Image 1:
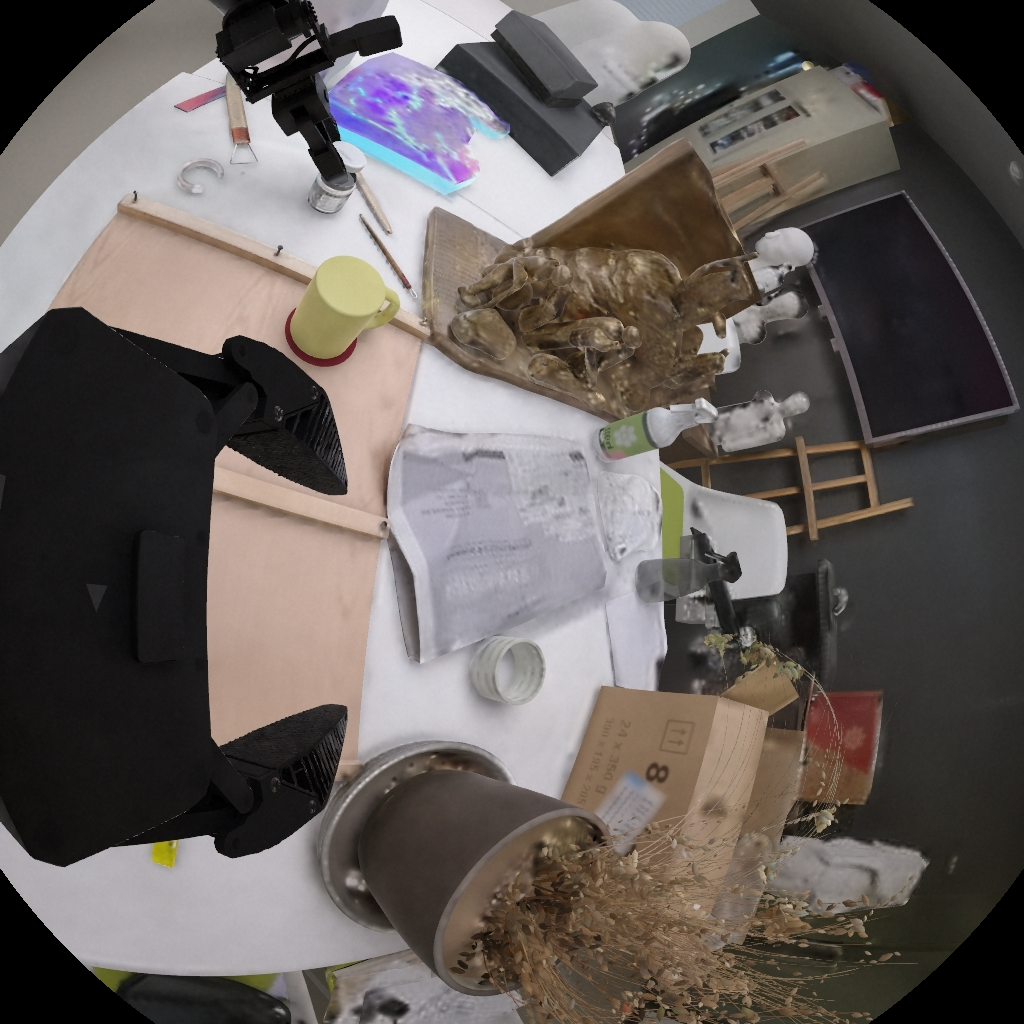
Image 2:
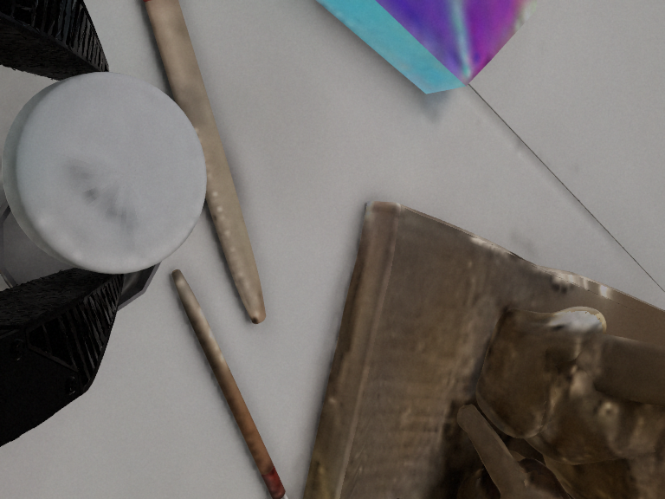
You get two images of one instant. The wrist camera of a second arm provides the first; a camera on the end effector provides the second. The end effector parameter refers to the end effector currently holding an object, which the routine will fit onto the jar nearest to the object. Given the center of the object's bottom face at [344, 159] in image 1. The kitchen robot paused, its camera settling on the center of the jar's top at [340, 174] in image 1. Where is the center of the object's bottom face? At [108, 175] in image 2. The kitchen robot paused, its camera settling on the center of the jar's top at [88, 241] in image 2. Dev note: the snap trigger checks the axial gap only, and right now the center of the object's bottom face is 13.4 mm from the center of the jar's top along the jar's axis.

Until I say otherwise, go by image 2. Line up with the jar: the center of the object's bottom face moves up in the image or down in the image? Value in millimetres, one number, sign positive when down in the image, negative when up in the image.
21.8
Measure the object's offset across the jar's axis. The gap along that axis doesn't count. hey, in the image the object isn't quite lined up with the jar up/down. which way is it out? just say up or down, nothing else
up
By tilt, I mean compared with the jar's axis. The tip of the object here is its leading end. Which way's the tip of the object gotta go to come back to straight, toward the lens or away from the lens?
Away
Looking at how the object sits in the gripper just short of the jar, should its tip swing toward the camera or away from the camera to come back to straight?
Its tip should swing 8° away from the camera.
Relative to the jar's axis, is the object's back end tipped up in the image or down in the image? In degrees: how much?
up, 2 deg
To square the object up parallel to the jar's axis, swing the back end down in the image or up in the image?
down
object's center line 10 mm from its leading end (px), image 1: [348, 154]
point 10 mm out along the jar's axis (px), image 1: [343, 169]
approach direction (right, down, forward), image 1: [-0.66, 0.16, 0.73]
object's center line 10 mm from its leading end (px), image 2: [124, 175]
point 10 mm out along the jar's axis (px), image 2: [98, 244]
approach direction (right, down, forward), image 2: [-0.65, -0.10, 0.75]
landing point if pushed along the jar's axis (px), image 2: [93, 175]
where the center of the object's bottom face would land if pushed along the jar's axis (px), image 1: [340, 165]
